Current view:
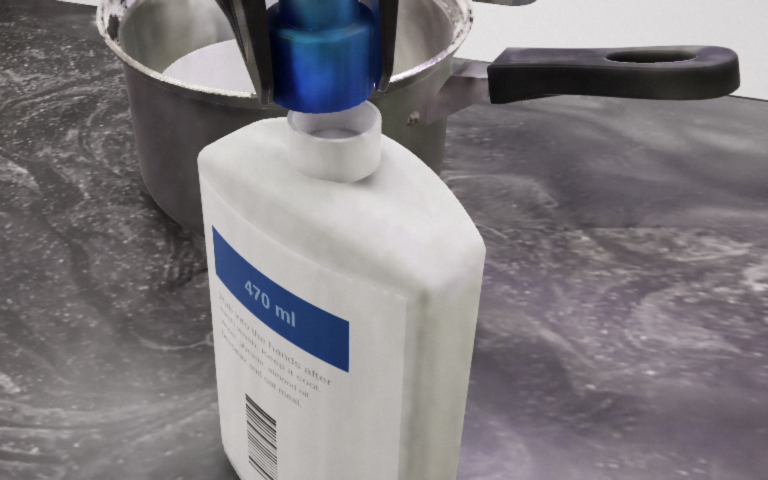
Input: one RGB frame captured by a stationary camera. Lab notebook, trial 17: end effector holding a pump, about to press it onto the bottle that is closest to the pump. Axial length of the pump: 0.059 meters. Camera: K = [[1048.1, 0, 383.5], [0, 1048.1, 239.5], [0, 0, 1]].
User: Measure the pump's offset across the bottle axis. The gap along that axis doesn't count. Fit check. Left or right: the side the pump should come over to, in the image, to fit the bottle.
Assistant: Right
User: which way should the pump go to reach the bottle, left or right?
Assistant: right
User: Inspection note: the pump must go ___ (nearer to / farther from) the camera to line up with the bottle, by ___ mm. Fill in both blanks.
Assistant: Nearer to, 2.9 mm
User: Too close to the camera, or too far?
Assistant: Too far.
